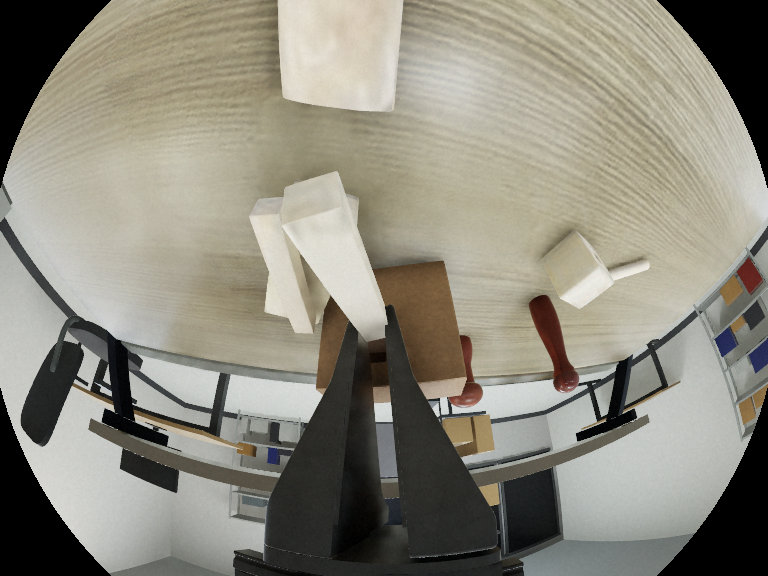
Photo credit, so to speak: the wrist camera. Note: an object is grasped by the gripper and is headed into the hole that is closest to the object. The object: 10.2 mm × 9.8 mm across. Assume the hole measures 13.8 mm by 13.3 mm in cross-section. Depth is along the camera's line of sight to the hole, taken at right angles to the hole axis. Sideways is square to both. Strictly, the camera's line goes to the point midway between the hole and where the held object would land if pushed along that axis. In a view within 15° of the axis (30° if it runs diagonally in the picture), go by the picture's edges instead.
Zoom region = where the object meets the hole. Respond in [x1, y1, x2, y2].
[300, 210, 480, 390]
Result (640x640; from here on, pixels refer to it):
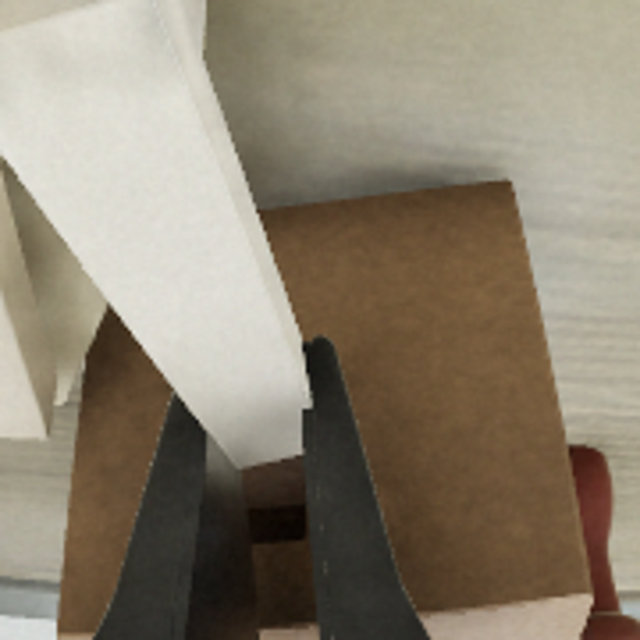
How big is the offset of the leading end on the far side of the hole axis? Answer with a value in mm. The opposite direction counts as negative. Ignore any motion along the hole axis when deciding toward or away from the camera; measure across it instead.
-2.9
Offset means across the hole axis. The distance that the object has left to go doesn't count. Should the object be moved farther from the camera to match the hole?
Yes
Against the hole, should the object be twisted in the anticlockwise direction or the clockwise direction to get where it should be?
clockwise
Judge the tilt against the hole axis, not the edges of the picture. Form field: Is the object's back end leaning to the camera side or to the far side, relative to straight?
The back end leans 12° to the camera side.
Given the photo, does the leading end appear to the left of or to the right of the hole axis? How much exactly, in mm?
6.0 mm right
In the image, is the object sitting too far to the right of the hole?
Yes
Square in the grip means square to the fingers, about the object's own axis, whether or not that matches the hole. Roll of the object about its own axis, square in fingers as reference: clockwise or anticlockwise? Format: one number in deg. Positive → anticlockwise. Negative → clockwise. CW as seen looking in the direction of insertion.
8
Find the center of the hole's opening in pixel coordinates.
(251, 496)
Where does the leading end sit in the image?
(273, 417)
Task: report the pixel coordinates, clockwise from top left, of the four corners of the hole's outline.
(200, 454), (304, 445), (306, 540), (196, 548)
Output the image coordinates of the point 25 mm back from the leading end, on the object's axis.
(225, 325)
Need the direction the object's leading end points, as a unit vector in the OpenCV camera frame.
[0.14, 0.44, 0.89]
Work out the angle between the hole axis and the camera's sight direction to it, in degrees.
28
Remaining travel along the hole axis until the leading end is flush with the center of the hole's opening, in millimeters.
20.0 mm
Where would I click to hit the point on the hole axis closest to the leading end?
(213, 417)
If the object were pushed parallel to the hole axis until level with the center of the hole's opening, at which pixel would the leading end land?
(303, 496)
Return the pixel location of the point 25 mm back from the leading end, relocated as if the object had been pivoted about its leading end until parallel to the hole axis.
(220, 272)
